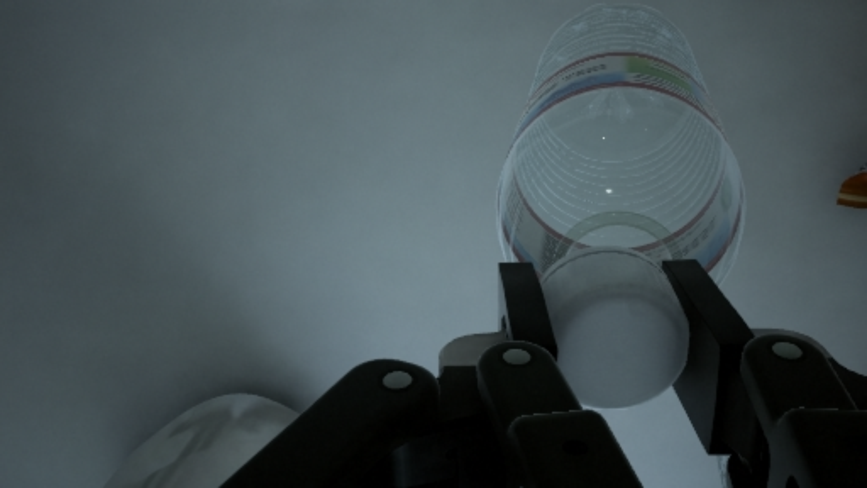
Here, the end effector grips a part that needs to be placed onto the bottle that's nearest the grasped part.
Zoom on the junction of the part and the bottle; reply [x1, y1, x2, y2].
[480, 140, 760, 420]
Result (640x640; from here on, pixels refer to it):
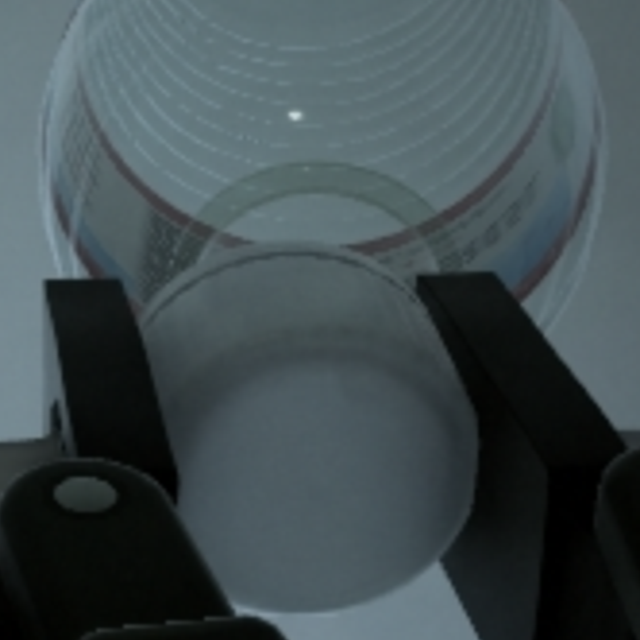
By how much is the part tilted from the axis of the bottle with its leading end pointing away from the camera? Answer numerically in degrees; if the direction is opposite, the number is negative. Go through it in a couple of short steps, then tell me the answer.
Leading end at [276, 388]
10 mm back along its center line: [297, 448]
If it were straight, that would be at [275, 449]
The difference has a component of 0.1 px towards the camera
At about 10.52 px/mm, that's 0.1 / 10.52 = 0.0 mm
Its rear end leans asin(0.0 / 10) = 0° that way
=> 0
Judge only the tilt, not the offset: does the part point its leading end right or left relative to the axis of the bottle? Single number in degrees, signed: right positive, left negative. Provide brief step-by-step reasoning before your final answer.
Leading end at [276, 388]
10 mm back along its center line: [297, 448]
If it were straight, that would be at [275, 449]
The difference has a component of 22.0 px right
At about 12.44 px/mm, that's 22.0 / 12.44 = 1.8 mm
Its rear end leans asin(1.8 / 10) = 10° that way, so its leading end points left
=> -10
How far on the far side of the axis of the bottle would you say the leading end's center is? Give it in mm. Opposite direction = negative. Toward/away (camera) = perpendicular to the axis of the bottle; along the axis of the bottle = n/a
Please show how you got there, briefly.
Leading end at [276, 388], bottle at [315, 304]
Gap along the axis ≈ 25.0 mm
Pushed straight on, it lands at [279, 261]
Its miss has a component of 43.4 px towards the camera
Scale that way ≈ 9.1 px/mm
Offset = 43.4 / 9.1 = 4.8 mm
=> -4.8
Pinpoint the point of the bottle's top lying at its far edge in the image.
[314, 435]
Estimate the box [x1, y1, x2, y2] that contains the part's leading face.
[112, 240, 442, 526]
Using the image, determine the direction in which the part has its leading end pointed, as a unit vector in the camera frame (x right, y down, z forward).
[0.01, -0.42, 0.91]
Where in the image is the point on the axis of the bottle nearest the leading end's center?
[317, 436]
